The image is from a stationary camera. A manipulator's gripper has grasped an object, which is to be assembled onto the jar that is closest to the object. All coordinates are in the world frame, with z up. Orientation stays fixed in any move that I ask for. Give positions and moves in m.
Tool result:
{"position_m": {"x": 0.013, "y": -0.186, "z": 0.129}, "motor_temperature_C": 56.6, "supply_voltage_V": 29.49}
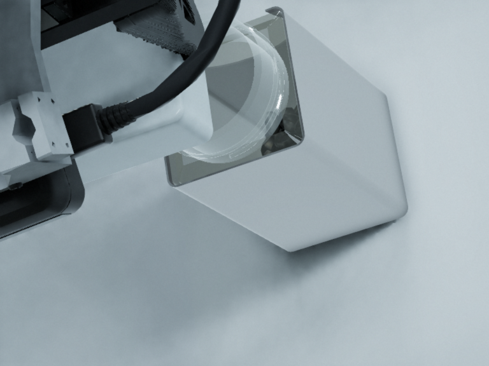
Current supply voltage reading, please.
29.49 V

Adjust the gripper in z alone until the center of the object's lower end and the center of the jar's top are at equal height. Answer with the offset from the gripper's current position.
{"x": 0.000, "y": 0.000, "z": -0.005}
